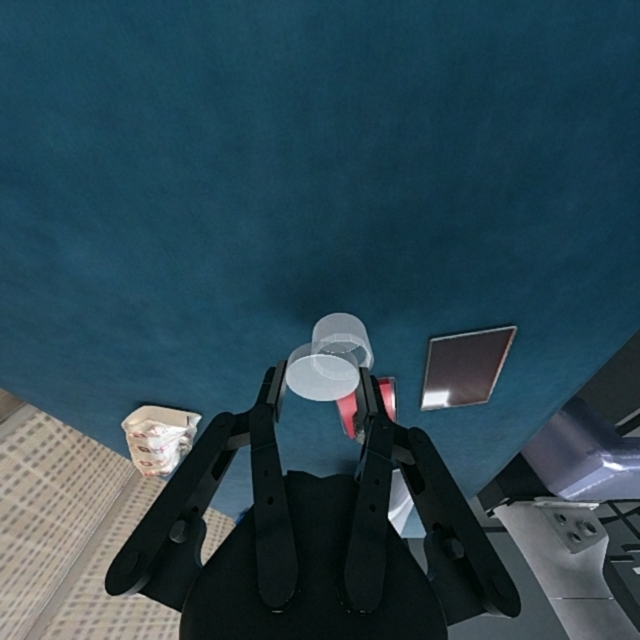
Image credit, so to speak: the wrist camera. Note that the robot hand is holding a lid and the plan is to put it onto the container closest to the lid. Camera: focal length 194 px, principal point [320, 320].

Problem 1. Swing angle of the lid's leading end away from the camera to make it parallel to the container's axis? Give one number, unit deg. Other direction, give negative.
+1
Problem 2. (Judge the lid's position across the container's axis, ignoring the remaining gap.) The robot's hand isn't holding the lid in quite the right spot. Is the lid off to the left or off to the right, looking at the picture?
It's off to the left.
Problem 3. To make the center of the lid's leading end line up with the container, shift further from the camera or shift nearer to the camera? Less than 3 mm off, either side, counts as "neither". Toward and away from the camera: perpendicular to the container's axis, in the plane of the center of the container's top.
further
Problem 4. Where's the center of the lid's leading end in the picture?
[322, 367]
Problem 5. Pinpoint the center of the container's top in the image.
[341, 361]
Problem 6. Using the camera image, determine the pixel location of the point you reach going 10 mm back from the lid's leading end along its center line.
[322, 378]
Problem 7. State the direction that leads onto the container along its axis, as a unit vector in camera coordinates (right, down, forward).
[0.01, -0.57, 0.82]
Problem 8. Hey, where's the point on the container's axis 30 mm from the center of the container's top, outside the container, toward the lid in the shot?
[345, 393]
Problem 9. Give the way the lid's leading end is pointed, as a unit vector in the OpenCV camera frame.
[0.04, -0.59, 0.81]
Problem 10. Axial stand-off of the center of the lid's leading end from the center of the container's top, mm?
9 mm
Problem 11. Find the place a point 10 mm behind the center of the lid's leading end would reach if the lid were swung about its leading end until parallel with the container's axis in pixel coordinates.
[322, 377]
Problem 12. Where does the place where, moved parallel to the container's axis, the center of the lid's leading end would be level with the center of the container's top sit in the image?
[322, 358]
